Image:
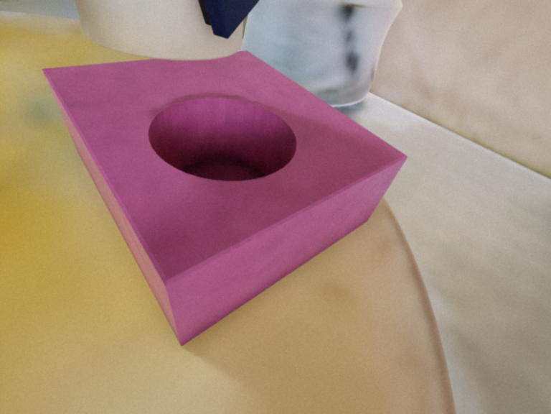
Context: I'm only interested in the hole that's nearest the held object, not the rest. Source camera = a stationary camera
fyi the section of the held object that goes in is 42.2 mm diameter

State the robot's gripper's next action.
Tilt the held object's top 4 degrees toward the viewer, pivoting on its bottom. Shift the held object 15.9 mm to the right and 16.3 mm toward the viewer. Then guide it straight in.
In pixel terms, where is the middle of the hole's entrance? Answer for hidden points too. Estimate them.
(226, 132)
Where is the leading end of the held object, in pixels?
(169, 38)
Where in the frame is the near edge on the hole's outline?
(233, 181)
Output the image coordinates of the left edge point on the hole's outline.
(148, 129)
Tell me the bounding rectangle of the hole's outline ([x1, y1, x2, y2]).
[148, 97, 296, 180]
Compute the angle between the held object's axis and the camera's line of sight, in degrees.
77 degrees
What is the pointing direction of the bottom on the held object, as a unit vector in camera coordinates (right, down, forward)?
[-0.14, 0.73, 0.67]
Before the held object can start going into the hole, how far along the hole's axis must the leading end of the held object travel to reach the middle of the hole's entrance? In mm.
20.4 mm
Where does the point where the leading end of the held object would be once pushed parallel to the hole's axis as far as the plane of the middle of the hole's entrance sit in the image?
(175, 104)
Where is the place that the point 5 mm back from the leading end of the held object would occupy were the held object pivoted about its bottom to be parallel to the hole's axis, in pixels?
(167, 17)
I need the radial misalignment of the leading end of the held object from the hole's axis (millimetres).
22.8 mm
